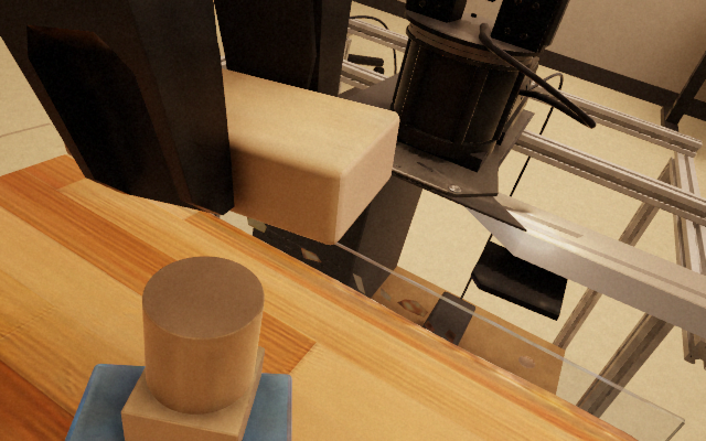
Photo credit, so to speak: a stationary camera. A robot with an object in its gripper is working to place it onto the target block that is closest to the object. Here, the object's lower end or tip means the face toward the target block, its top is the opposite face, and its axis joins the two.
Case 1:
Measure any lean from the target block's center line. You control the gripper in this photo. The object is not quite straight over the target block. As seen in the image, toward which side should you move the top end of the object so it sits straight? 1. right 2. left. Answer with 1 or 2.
1
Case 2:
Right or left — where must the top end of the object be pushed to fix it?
It must be pushed to the right.
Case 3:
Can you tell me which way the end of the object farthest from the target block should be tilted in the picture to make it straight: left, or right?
Right
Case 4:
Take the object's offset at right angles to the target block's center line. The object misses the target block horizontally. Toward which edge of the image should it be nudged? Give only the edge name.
left
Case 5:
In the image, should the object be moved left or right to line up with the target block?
Left
